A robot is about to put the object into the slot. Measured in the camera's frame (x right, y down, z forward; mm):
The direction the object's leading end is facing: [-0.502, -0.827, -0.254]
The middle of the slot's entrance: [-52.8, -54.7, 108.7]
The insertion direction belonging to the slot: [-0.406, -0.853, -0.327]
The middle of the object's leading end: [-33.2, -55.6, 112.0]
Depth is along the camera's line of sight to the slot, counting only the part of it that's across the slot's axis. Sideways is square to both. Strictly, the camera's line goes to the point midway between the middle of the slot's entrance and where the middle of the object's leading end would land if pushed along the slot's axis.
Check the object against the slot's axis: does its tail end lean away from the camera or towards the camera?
towards

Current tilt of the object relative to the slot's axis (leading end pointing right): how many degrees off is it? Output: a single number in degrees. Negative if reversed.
-5

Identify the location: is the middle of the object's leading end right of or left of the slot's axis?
right
